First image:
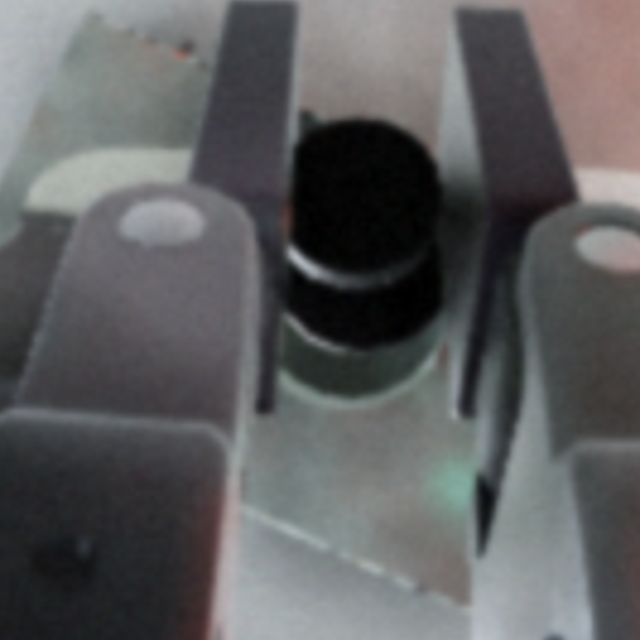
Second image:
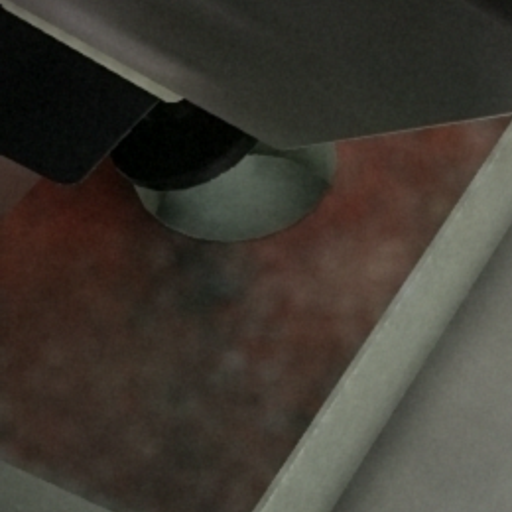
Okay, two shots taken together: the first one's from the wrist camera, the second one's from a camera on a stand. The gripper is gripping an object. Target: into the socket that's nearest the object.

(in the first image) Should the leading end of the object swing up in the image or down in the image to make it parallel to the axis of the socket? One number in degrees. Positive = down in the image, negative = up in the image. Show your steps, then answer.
Leading end at (363, 269)
20 mm back along its center line: (358, 199)
If it were straight, that would be at (358, 267)
The difference has a component of 68.6 px up in the image
At about 10.67 px/mm, that's 68.6 / 10.67 = 6.4 mm
Its tail end leans asin(6.4 / 20) = 19° that way, so its leading end points down in the image
=> -19
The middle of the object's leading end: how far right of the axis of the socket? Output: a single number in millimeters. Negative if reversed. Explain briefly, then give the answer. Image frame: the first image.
Leading end at (363, 269), socket at (347, 307)
Gap along the axis ≈ 3.8 mm
Pushed straight in, it lands at (364, 270)
Its miss has a component of 18.0 px right
Scale that way ≈ 8.88 px/mm
Offset = 18.0 / 8.88 = 2.0 mm
=> 2.0
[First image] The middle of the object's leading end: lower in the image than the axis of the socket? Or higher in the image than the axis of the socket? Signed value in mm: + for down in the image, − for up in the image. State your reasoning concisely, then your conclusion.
Leading end at (363, 269), socket at (347, 307)
Gap along the axis ≈ 3.8 mm
Pushed straight in, it lands at (364, 270)
Its miss has a component of 36.9 px up in the image
Scale that way ≈ 8.76 px/mm
Offset = 36.9 / 8.76 = 4.2 mm
=> -4.2
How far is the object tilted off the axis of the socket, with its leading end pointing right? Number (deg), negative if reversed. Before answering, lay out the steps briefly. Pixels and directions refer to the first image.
Leading end at (363, 269)
20 mm back along its center line: (358, 199)
If it were straight, that would be at (358, 267)
The difference has a component of 0.8 px right
At about 10.77 px/mm, that's 0.8 / 10.77 = 0.1 mm
Its tail end leans asin(0.1 / 20) = 0° that way
=> 0
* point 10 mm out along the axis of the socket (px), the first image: (343, 309)
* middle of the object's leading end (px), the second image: (196, 126)
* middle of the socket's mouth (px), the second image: (235, 161)
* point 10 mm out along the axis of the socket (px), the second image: (225, 104)
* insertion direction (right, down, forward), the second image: [-0.08, 0.60, 0.79]
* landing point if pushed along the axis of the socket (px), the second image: (201, 148)
